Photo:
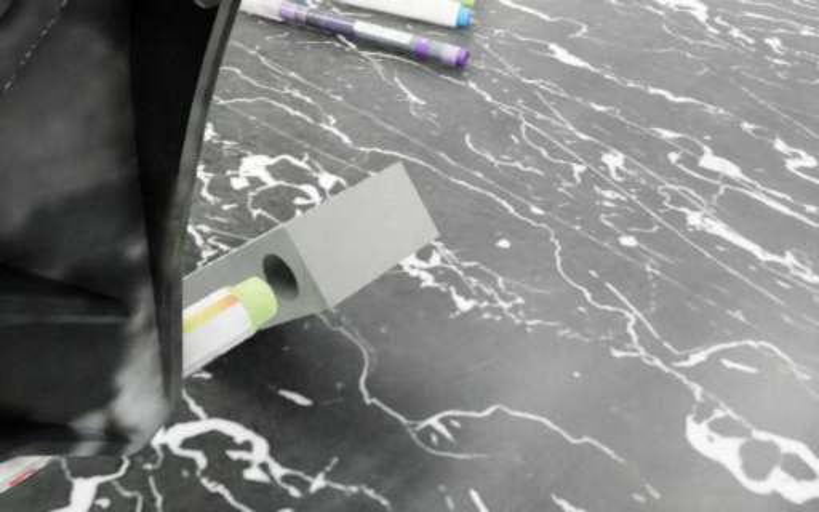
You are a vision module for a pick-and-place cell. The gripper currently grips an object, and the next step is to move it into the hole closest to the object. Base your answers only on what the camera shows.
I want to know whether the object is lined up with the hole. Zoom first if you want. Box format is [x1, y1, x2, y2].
[160, 180, 400, 420]
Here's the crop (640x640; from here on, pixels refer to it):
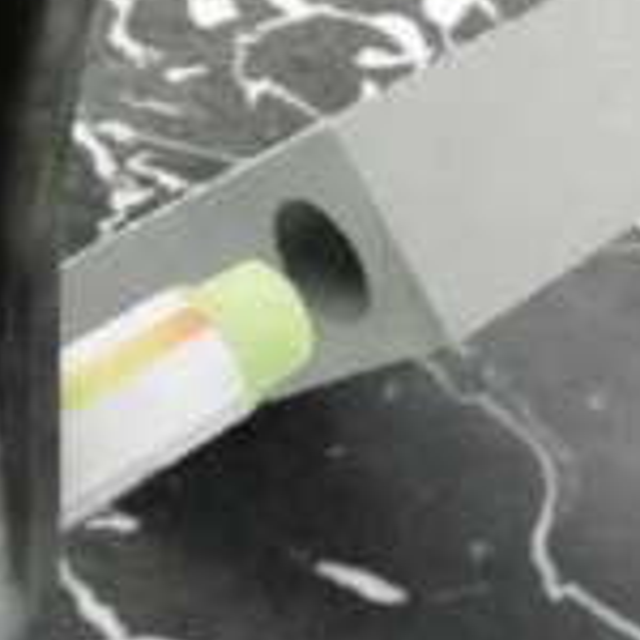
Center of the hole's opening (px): (321, 263)
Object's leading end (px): (276, 310)
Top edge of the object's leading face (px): (245, 260)
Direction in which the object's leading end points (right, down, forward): [0.66, -0.43, 0.62]
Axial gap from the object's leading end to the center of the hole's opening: 9.5 mm
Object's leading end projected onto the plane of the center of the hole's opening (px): (370, 253)
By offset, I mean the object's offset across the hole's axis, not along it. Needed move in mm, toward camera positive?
-7.6 mm
